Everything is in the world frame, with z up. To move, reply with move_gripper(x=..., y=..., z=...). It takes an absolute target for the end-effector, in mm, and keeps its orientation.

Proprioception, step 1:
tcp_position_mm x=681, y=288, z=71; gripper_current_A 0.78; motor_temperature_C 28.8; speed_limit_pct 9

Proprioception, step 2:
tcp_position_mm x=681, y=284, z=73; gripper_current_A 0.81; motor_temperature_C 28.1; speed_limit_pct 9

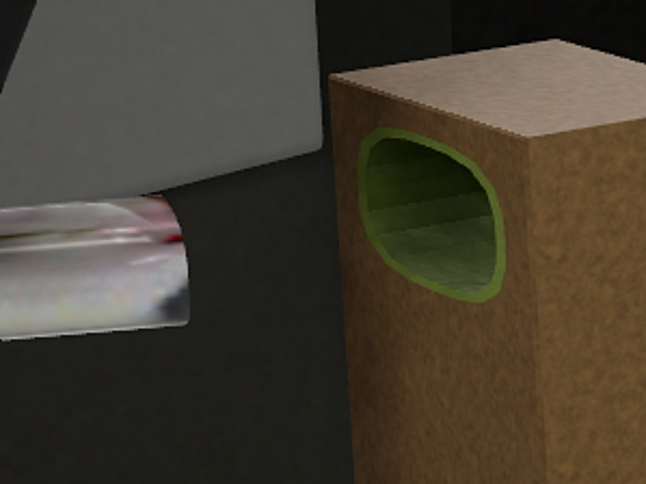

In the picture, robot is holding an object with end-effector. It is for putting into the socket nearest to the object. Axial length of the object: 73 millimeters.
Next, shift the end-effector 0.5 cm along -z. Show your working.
Now at x=681, y=284, z=73
Move by x=0, y=0, z=-5
x: 681 + 0 = 681
y: 284 + 0 = 284
z: 73 - 5 = 68
=> move_gripper(x=681, y=284, z=68)

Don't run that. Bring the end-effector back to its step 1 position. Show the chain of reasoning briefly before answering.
Now at x=681, y=284, z=73
Move by x=0, y=4, z=-2
x: 681 + 0 = 681
y: 284 + 4 = 288
z: 73 - 2 = 71
=> move_gripper(x=681, y=288, z=71)
